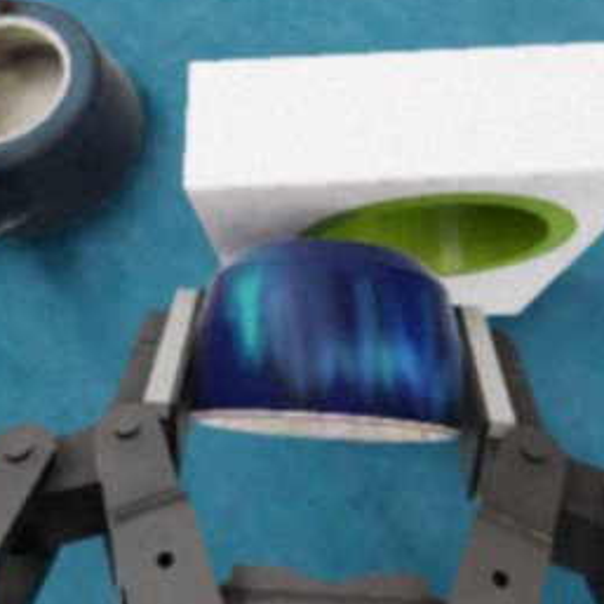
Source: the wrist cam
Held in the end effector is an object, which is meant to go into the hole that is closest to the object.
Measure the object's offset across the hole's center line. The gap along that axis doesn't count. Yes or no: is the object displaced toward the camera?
Yes
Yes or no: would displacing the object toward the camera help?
No
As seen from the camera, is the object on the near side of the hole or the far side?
near
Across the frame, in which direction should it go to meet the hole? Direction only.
right
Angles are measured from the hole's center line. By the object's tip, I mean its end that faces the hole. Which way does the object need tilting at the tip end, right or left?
Left
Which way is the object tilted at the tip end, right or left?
Right
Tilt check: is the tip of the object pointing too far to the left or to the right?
right
